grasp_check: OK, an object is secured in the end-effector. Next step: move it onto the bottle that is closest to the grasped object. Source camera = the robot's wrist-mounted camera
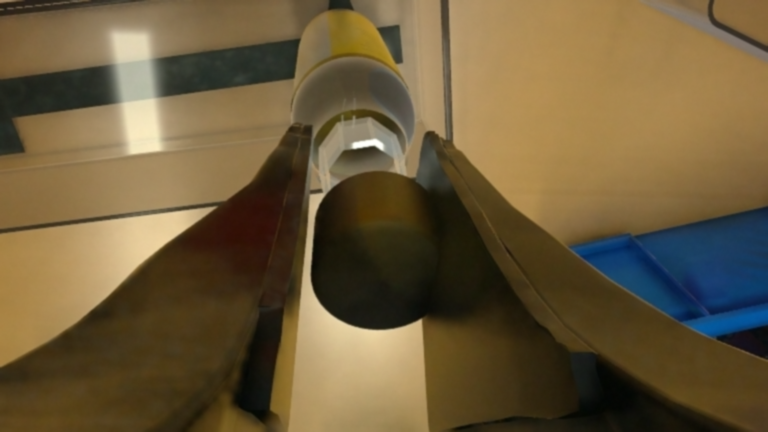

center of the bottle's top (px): (364, 181)
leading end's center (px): (377, 225)
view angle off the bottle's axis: 25°
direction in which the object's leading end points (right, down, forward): [-0.06, -0.53, 0.84]
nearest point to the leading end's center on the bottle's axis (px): (368, 205)
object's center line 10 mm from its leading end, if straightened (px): (381, 249)
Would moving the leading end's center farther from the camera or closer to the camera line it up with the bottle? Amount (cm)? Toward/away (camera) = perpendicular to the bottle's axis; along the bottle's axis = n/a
0.5 cm closer
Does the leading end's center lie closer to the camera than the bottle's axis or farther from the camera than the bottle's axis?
farther
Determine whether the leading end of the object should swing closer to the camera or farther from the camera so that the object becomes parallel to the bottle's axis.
farther
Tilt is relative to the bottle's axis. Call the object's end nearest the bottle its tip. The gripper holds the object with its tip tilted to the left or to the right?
The tip is tilted to the right.
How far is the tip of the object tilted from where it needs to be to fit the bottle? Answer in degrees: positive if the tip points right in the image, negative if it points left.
+3°
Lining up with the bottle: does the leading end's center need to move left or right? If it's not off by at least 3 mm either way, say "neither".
neither
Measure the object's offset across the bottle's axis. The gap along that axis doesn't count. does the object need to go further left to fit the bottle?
yes
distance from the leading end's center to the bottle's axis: 0.5 cm
